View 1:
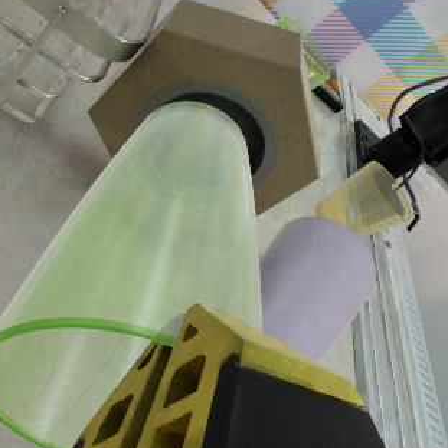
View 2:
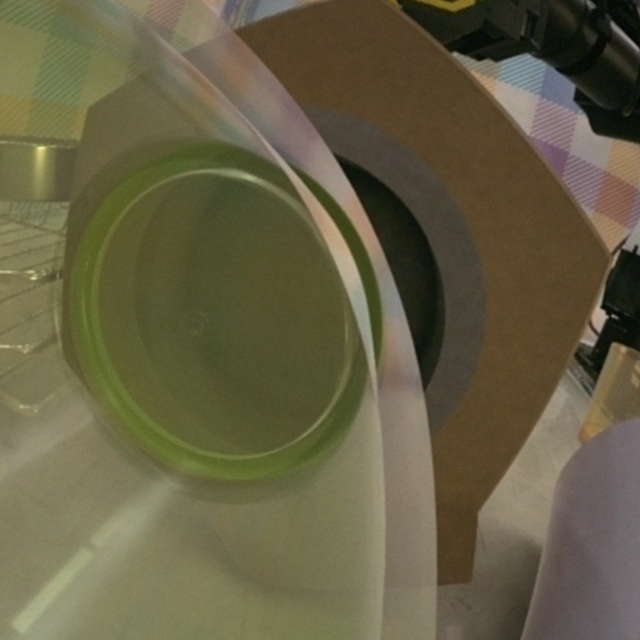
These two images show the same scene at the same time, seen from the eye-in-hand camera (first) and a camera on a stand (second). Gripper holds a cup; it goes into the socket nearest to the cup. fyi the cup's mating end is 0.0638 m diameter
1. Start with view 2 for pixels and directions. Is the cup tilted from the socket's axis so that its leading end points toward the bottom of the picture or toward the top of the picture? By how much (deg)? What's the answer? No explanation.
down, 4 degrees
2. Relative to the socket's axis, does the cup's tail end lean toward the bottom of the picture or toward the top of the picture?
up
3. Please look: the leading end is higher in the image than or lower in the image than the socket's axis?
higher
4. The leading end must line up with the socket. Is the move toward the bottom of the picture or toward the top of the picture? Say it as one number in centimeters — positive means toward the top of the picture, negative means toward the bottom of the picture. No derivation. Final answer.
-0.3
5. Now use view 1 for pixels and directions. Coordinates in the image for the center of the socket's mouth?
(205, 145)
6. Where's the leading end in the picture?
(192, 150)
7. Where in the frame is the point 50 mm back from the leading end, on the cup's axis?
(175, 211)
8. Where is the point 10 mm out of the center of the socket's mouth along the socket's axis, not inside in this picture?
(202, 156)
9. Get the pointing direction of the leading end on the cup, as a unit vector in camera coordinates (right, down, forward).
[0.11, -0.61, 0.79]
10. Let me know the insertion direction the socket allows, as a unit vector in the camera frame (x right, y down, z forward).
[0.14, -0.65, 0.75]
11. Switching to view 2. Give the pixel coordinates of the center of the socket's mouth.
(269, 318)
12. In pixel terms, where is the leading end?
(206, 321)
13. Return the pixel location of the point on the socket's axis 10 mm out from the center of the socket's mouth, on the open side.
(249, 334)
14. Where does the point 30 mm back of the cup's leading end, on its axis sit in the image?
(76, 386)
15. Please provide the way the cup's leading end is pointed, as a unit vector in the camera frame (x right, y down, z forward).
[0.21, -0.23, 0.95]
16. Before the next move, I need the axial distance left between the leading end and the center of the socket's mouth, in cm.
1.2 cm
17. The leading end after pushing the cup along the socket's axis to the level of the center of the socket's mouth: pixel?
(236, 303)
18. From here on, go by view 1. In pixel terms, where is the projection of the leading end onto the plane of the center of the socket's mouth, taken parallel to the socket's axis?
(196, 137)
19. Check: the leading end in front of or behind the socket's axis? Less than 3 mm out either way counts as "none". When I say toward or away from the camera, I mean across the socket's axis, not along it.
in front
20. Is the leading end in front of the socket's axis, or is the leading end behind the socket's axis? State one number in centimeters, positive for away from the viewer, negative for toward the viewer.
-0.4
